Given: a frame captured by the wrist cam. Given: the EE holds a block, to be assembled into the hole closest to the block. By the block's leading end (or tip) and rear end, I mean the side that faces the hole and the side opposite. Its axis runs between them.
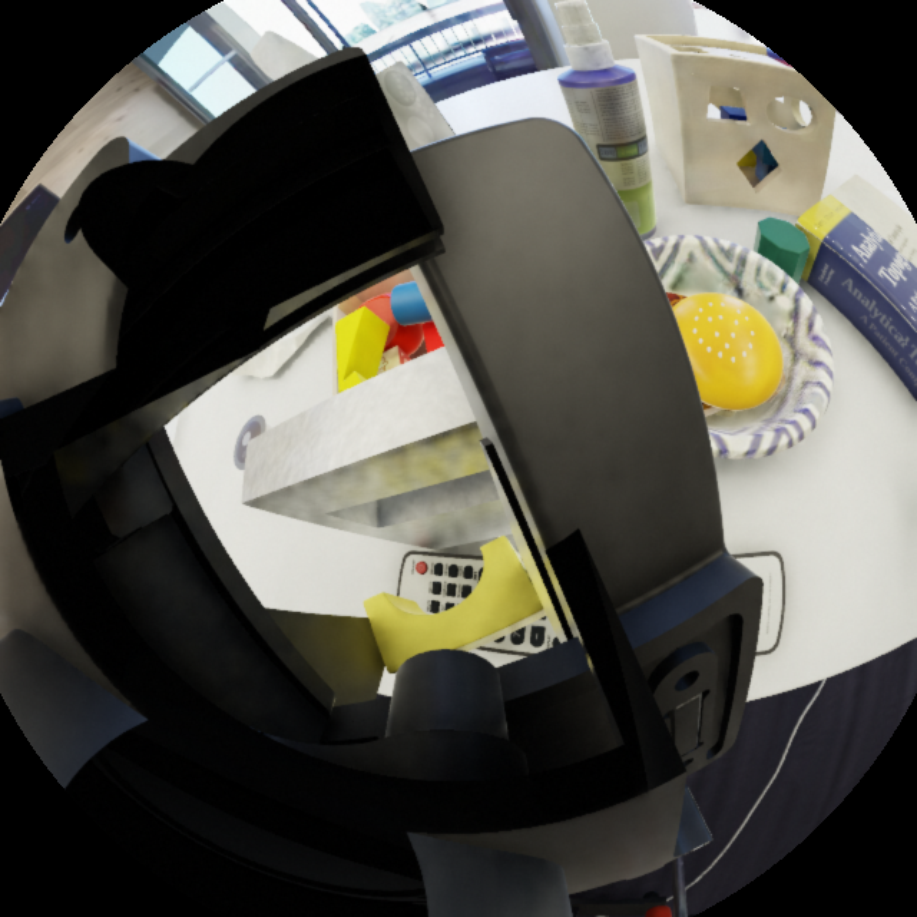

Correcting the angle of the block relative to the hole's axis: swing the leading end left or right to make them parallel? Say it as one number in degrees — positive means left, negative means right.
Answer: -13.6

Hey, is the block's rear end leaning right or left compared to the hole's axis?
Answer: right

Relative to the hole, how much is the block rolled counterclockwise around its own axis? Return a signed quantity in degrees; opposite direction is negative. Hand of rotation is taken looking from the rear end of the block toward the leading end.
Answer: -8.4

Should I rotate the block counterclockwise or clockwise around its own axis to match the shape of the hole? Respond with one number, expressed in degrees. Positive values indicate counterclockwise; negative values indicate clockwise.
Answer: +8.4

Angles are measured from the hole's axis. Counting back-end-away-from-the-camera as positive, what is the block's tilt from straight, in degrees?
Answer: -13.7 degrees

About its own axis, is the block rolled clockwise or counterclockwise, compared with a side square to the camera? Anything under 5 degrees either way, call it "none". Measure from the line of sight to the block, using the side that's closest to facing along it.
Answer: counterclockwise

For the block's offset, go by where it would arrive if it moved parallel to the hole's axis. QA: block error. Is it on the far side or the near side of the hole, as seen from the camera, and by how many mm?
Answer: Far side, 24 mm
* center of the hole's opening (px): (422, 504)
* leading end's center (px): (443, 576)
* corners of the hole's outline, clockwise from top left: (324, 513), (491, 467), (521, 493), (378, 528)
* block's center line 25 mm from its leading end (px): (467, 635)
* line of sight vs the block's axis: 72.7 degrees
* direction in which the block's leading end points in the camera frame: [-0.36, -0.75, 0.56]
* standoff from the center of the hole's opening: 23 mm
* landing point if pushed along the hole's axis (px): (436, 520)
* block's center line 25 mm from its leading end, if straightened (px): (451, 639)
